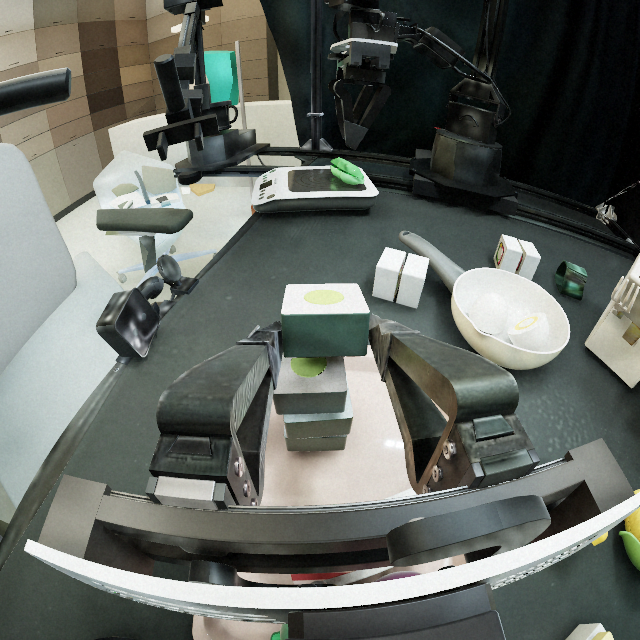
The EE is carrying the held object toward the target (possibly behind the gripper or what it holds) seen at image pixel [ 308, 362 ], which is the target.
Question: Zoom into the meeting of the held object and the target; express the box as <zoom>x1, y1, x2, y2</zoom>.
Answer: <zoom>230, 230, 430, 430</zoom>
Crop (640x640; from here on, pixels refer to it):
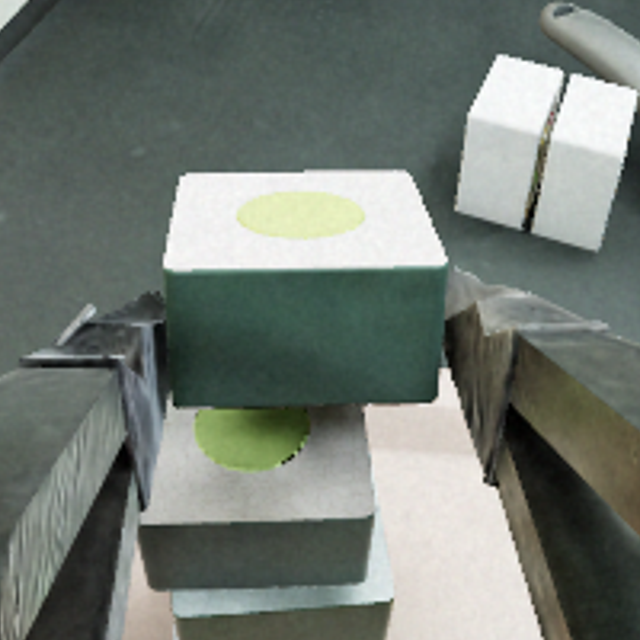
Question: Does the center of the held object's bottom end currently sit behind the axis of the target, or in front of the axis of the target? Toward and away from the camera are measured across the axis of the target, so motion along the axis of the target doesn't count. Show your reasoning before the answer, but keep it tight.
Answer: Leading end at (300, 344), target at (251, 423)
Gap along the axis ≈ 14.6 mm
Pushed straight on, it lands at (299, 406)
Its miss has a component of 16.4 px away from the viewer
Scale that way ≈ 4.83 px/mm
Offset = 16.4 / 4.83 = 3.4 mm
Final answer: Behind
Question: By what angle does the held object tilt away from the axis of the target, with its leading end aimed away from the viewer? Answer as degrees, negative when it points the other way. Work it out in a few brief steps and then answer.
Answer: If it were straight, the held object would be seen about 43° from end-on
It's seen about 61° from end-on
Its top leans 61 - 43 = 18° away from the viewer, so its leading end points toward the viewer
Final answer: -18
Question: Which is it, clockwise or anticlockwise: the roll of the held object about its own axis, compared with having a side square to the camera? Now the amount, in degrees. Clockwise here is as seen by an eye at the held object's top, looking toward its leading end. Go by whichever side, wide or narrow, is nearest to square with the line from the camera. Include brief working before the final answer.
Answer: Across its leading end, its midline runs from (178, 346) to (420, 342)
Square to the camera, that would run from (179, 344) to (421, 345)
So it's rolled about 3° anticlockwise
Final answer: 3 deg anticlockwise
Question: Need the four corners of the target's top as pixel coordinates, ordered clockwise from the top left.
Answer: (141, 341), (356, 335), (379, 516), (129, 524)
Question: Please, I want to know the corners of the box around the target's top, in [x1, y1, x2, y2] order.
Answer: [129, 335, 379, 524]
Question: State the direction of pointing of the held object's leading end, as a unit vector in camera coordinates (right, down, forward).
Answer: [0.00, 0.90, 0.43]
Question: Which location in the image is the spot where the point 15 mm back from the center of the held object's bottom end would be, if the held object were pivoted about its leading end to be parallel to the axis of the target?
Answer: (301, 271)
